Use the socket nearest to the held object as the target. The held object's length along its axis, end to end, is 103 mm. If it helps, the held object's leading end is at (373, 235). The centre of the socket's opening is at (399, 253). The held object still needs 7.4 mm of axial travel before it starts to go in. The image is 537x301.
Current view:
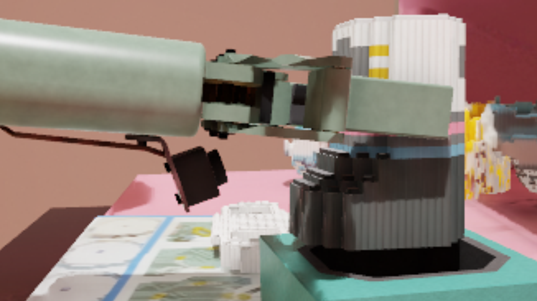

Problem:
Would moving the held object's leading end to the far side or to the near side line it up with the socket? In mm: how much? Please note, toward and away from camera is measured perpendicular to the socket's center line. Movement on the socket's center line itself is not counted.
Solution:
Hard to tell from this view: somewhere between 8.0 mm to the near side and 5.0 mm to the far side. I'd look again from closer, or from another side.

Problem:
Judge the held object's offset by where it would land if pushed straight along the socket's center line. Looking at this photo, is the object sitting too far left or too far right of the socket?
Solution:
It's sitting too far left.

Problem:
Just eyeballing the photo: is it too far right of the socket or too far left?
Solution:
It's too far left.

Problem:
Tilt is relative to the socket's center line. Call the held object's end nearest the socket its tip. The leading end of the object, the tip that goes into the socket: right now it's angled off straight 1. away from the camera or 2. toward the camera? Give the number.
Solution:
2

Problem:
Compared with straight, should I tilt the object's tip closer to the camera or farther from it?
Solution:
Farther from the camera.

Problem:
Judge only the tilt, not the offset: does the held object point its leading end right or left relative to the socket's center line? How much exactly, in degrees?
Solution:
left, 0.5°
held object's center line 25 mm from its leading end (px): (373, 184)
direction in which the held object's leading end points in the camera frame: [0.02, 0.99, 0.11]
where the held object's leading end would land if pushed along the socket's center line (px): (373, 249)
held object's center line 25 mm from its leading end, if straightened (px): (373, 185)
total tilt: 3.5°
